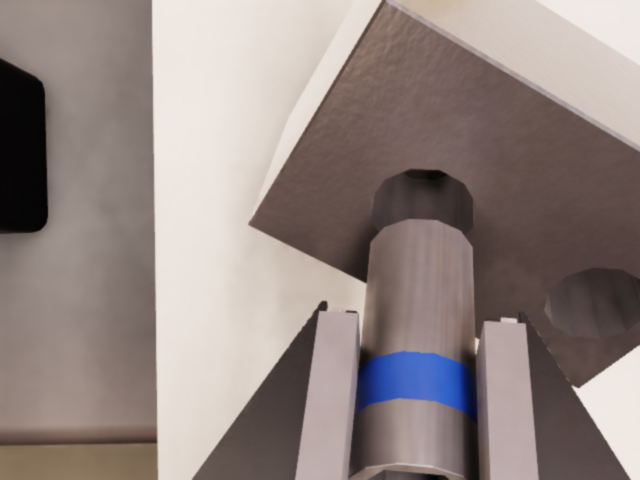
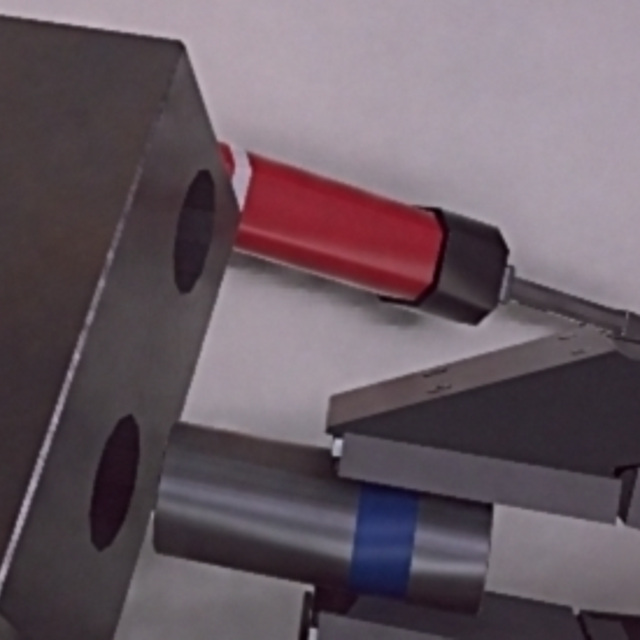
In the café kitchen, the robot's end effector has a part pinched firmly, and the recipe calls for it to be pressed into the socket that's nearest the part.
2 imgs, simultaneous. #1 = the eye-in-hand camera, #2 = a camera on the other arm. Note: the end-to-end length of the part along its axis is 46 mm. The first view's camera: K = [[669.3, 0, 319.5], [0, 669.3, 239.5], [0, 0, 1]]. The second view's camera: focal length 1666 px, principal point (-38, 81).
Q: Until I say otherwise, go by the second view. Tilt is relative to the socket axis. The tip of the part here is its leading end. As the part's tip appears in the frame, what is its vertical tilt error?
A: Tip tilted down

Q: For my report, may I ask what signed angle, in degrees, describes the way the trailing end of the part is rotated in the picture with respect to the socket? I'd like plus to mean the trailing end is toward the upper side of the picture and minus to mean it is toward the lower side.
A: +4°

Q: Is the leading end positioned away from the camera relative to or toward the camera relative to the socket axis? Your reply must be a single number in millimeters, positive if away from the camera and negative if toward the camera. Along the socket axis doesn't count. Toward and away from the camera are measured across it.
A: 4.5

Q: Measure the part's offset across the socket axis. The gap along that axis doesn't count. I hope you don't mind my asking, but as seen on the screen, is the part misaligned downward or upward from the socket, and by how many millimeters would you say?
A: Upward, 1.3 mm

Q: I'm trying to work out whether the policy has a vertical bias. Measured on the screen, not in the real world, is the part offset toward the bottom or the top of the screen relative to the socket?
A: Top

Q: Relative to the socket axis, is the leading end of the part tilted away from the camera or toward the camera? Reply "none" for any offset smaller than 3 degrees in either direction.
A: Toward
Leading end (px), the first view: (420, 251)
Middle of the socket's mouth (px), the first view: (422, 212)
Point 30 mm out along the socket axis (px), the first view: (415, 325)
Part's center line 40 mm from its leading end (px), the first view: (413, 452)
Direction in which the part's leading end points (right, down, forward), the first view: [0.12, -0.76, 0.64]
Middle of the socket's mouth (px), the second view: (115, 482)
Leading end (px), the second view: (164, 486)
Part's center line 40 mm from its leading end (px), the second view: (441, 539)
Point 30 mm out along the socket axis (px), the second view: (314, 535)
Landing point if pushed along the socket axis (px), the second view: (126, 475)
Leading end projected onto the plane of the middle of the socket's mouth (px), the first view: (421, 231)

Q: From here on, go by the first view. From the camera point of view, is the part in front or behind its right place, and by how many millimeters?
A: Behind, 4.7 mm

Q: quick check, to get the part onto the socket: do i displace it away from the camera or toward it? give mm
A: toward the camera, 4.7 mm
